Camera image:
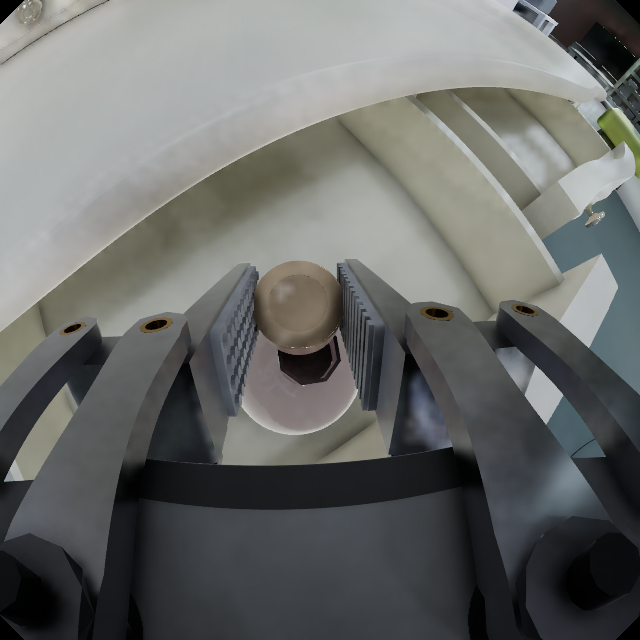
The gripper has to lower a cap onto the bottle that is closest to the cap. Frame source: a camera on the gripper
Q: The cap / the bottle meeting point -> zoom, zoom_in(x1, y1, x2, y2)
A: zoom_in(190, 200, 410, 420)
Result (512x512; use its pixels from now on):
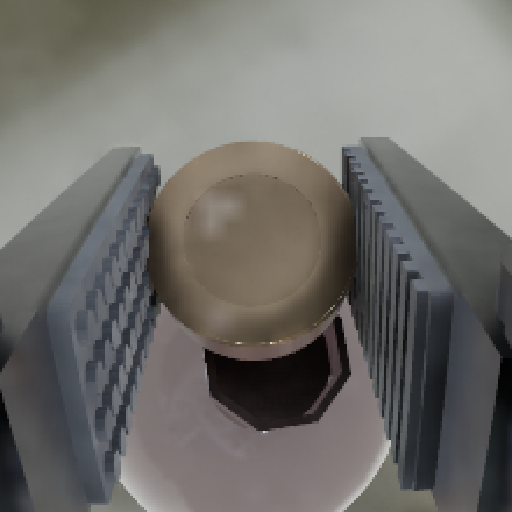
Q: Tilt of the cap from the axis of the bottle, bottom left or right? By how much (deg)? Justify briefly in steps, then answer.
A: Bottom at (254, 266)
10 mm back along its center line: (252, 247)
If it were straight, that would be at (259, 247)
The difference has a component of 6.6 px left
At about 7.19 px/mm, that's 6.6 / 7.19 = 0.9 mm
Its upper end leans asin(0.9 / 10) = 5° that way, so its bottom points right
So: Right, 5 degrees
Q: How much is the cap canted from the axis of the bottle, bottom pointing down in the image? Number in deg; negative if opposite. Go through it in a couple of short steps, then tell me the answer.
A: Bottom at (254, 266)
10 mm back along its center line: (252, 247)
If it were straight, that would be at (259, 247)
The difference has a component of 0.2 px down in the image
At about 6.92 px/mm, that's 0.2 / 6.92 = 0.0 mm
Its upper end leans asin(0.0 / 10) = 0° that way
So: 0
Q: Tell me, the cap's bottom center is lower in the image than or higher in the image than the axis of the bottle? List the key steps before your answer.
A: Bottom at (254, 266), bottle at (276, 356)
Gap along the axis ≈ 4.4 mm
Pushed straight on, it lands at (252, 273)
Its miss has a component of 82.4 px up in the image
Scale that way ≈ 6.27 px/mm
Offset = 82.4 / 6.27 = 13.1 mm
So: Higher
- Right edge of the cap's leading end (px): (349, 267)
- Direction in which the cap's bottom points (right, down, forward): [-0.04, 0.23, 0.97]
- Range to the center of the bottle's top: 10.9 cm
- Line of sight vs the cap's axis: 15 degrees
